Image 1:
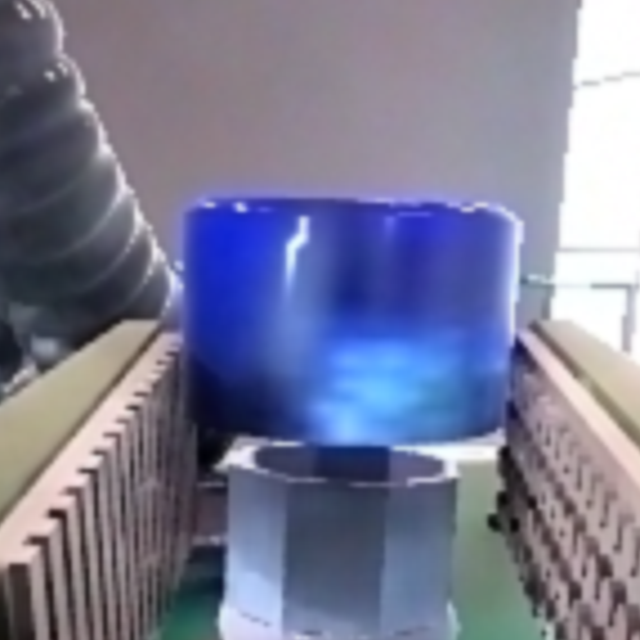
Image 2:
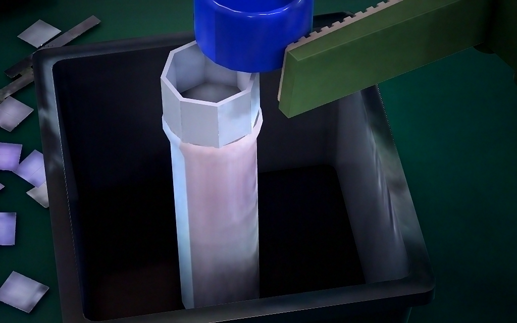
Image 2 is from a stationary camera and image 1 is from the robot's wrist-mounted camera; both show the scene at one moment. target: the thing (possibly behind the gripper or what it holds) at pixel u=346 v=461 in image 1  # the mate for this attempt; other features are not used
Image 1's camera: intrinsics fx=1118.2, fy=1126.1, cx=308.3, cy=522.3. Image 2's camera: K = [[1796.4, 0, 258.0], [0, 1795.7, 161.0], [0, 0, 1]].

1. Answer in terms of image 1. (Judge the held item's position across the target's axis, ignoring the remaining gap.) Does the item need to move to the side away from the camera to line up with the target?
Yes
